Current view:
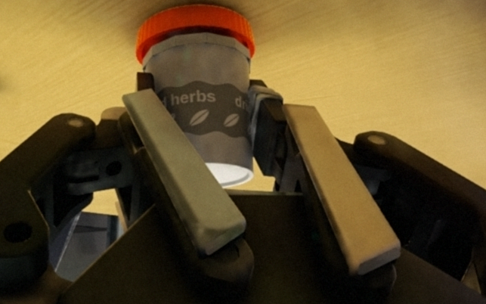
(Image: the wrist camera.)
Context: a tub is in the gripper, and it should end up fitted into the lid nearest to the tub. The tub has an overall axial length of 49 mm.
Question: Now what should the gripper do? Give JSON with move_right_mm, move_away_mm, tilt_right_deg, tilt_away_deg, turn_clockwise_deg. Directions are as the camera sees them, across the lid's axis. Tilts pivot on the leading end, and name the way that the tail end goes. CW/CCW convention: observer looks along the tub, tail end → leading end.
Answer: {"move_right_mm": -0.5, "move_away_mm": 3.3, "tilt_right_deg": -1, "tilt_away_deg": 4, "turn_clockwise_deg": 0}
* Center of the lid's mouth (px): (194, 55)
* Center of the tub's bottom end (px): (195, 62)
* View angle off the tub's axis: 60.3°
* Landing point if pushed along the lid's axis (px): (195, 51)
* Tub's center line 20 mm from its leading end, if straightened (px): (197, 106)
